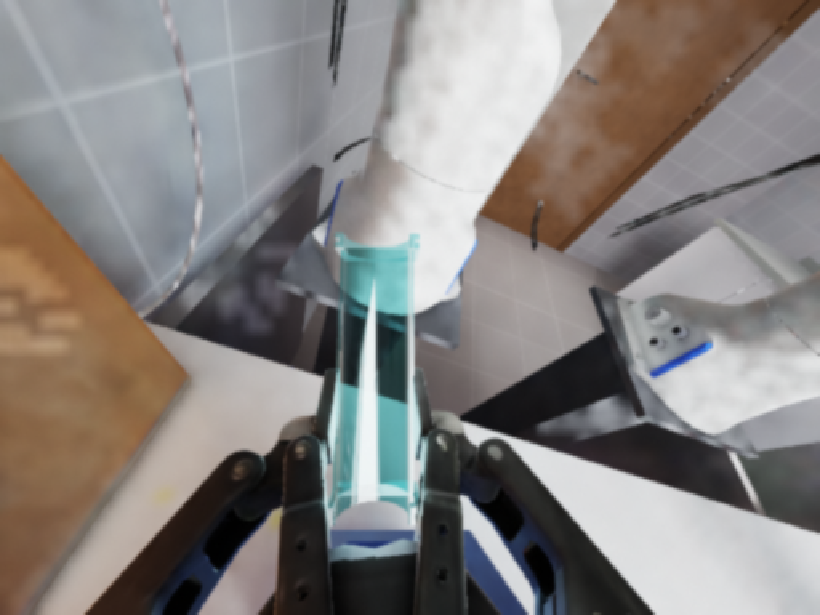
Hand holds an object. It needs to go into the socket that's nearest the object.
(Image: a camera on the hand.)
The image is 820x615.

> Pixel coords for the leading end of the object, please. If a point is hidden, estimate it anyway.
(374, 510)
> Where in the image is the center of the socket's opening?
(396, 563)
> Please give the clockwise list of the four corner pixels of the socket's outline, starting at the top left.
(344, 541), (431, 541), (454, 587), (349, 593)
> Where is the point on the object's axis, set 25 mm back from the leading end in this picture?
(375, 455)
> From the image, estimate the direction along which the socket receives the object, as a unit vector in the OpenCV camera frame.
[-0.20, 0.97, -0.12]
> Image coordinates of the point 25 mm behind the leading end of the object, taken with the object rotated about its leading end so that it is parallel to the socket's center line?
(385, 456)
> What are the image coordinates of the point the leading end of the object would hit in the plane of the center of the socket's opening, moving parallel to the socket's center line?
(366, 551)
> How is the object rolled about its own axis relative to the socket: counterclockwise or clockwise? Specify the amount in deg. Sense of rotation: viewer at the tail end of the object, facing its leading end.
15.7 deg clockwise
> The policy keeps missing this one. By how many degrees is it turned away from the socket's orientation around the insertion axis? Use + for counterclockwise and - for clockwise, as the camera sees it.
-15.7°
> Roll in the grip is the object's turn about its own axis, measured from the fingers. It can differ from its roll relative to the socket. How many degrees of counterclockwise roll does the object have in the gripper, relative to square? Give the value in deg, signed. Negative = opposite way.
-6.1
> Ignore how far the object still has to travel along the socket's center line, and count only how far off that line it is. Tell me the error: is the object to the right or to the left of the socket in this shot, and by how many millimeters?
To the left, 15.3 millimeters
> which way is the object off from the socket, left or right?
left
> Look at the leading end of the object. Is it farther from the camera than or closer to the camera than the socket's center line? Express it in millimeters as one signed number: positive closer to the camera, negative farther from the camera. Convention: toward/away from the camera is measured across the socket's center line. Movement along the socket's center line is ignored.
-2.2
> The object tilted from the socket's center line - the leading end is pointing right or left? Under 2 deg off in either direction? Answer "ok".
right
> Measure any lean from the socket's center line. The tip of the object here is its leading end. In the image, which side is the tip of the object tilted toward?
Right
